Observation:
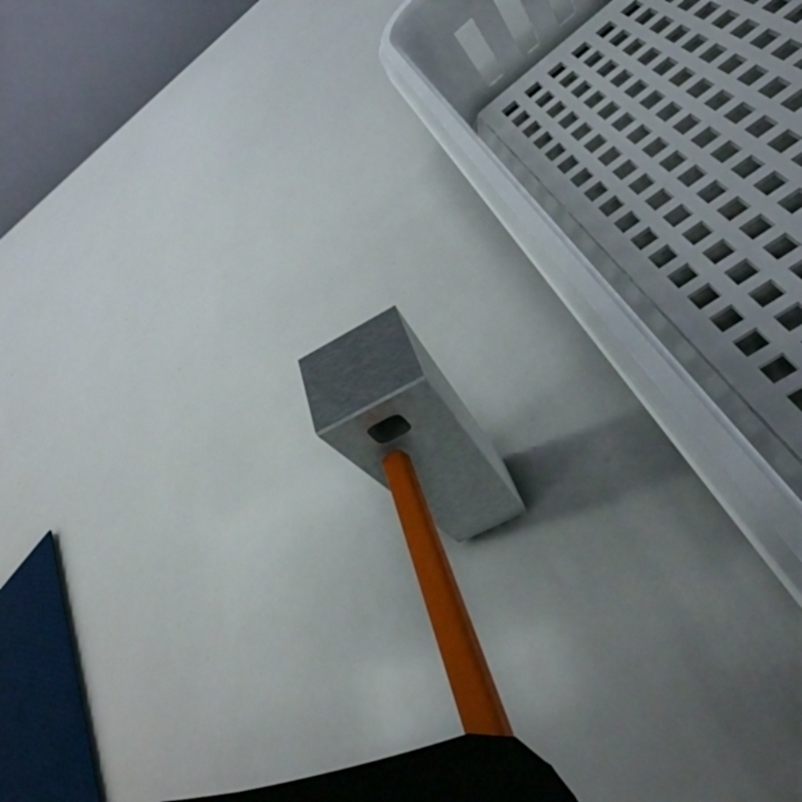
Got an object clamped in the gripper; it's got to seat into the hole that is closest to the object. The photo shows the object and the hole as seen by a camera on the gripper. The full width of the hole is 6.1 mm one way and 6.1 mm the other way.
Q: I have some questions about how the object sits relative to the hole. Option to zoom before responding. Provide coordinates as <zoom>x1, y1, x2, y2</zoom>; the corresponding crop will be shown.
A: <zoom>210, 330, 540, 660</zoom>
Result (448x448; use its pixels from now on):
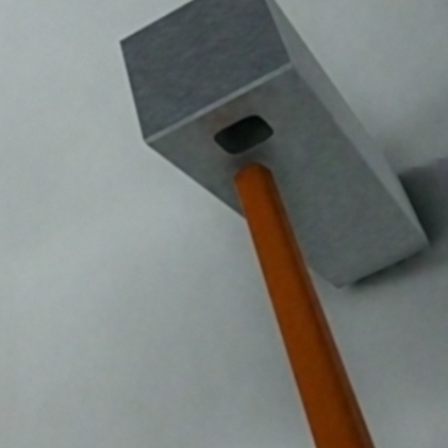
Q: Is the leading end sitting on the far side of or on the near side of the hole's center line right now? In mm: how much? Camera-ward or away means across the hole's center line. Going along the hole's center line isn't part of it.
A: far side, 6 mm
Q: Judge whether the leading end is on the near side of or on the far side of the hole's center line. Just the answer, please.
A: far side
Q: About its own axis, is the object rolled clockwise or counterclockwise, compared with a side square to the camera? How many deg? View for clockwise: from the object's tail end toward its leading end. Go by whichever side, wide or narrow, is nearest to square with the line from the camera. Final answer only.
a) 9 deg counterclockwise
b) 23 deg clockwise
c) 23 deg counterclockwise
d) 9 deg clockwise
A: c
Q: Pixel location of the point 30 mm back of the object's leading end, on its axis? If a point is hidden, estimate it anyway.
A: [339, 428]
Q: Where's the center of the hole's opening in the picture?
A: [244, 135]
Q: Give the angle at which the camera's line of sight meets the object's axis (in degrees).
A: 59 deg
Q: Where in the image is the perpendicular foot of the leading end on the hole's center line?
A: [247, 144]
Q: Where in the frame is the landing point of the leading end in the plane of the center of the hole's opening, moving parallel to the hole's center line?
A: [248, 163]
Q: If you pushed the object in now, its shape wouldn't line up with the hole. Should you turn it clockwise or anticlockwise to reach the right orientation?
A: Turn it clockwise.
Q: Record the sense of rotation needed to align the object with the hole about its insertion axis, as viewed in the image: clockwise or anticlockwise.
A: clockwise
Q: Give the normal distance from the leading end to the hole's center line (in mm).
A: 6 mm
